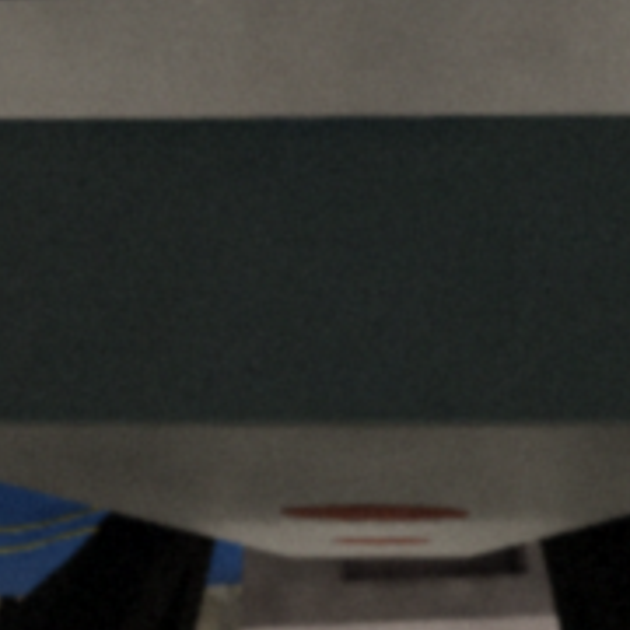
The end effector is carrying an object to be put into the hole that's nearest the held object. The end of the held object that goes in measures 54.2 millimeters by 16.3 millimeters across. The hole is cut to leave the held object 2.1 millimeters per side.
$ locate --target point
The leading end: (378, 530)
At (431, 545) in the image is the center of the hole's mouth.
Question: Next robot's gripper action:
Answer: Tilt the object's rear end 15° away from the camera, pivoting on its leading end. Turn it 2° counterclockwise, as seen from its rear end. Move the object 17 mm right and 3 mm towards the camera. Then slide it straight in.
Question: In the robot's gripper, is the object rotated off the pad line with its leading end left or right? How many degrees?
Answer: 0°
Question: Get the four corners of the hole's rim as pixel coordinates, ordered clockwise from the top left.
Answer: (337, 517), (519, 509), (529, 574), (338, 582)
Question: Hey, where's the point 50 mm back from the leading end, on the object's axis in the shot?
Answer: (378, 518)
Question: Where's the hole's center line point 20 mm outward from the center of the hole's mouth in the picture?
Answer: (433, 523)
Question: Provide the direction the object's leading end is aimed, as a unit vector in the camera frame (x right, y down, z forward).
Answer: [0.02, 0.33, 0.94]
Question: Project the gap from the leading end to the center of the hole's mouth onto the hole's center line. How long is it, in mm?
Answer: Can't tell exactly at this size: probably 0 to 21 mm. A closer look would help.
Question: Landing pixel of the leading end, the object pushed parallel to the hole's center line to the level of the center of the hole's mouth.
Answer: (378, 534)
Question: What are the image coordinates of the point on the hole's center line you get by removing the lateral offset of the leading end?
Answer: (431, 540)
